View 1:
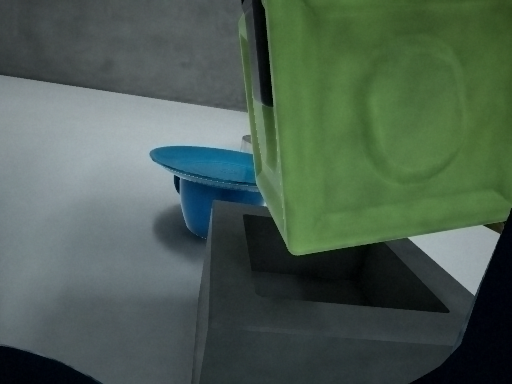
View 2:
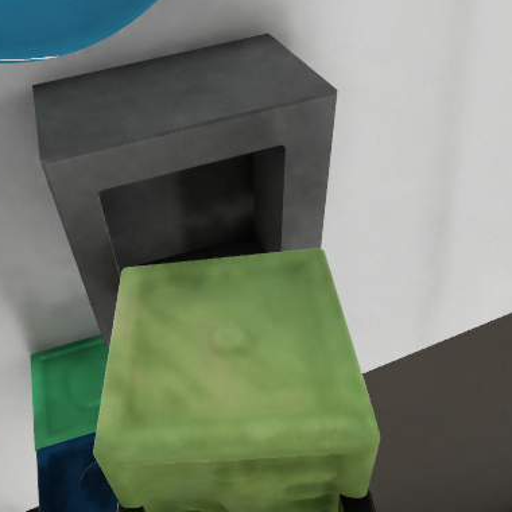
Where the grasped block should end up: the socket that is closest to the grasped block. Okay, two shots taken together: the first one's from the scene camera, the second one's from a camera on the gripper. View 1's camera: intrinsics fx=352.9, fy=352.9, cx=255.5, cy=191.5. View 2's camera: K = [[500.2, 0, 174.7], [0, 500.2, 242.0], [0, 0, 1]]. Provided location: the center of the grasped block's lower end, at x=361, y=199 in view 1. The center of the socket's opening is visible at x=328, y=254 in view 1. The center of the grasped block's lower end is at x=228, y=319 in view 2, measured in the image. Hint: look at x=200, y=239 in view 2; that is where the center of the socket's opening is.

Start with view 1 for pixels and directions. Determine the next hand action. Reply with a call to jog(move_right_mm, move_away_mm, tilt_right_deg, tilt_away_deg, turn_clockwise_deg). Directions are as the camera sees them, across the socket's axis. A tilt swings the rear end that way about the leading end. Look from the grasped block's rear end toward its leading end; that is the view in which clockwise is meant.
jog(-5.2, 11.1, 15, 6, 2)
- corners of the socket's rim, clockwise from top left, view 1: x=241, y=213, x=371, y=229, x=454, y=314, x=255, y=296
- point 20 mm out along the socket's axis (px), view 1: x=343, y=199
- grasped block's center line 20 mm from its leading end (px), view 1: x=361, y=129
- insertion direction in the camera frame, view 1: [-0.17, 0.94, 0.30]
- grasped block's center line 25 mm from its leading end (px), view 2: x=233, y=393
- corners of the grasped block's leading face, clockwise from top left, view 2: x=119, y=264, x=323, y=244, x=317, y=366, x=155, y=377
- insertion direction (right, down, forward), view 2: [-0.25, -0.63, 0.74]
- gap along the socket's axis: 24 mm
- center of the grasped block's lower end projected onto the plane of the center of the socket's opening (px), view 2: x=204, y=266
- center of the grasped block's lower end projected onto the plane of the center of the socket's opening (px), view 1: x=340, y=273

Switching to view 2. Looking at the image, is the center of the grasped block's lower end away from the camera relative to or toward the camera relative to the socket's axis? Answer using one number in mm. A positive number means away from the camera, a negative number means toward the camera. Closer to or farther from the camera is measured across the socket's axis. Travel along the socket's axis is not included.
+12

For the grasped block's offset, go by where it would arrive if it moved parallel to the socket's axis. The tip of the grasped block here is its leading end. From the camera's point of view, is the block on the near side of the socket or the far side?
The far side.
